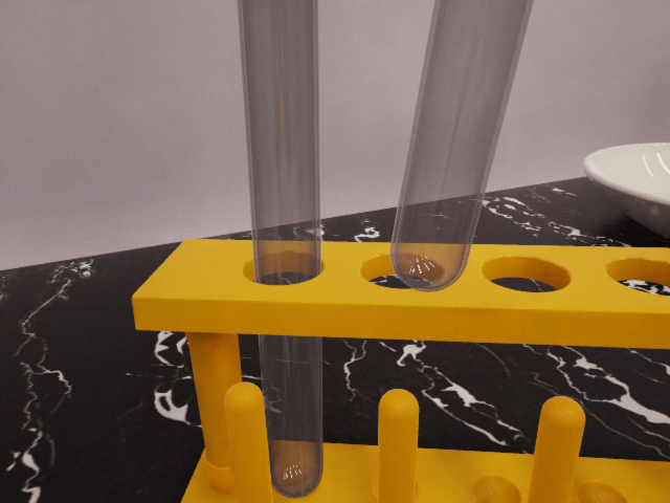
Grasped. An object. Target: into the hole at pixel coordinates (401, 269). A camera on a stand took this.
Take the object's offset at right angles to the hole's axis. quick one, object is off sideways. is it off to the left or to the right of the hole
to the right

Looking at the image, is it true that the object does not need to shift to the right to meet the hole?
Yes

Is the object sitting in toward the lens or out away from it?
in

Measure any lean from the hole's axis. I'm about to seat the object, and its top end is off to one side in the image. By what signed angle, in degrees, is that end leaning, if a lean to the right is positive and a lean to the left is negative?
8°

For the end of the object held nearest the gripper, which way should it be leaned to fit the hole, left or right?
left

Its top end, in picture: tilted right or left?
right

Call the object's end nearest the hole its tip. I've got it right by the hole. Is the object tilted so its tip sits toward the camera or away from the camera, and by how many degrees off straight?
Tip away from the camera, 3°

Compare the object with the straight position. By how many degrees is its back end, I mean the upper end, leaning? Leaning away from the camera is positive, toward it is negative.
-3°

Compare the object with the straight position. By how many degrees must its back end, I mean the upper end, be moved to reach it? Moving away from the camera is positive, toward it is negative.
+3°
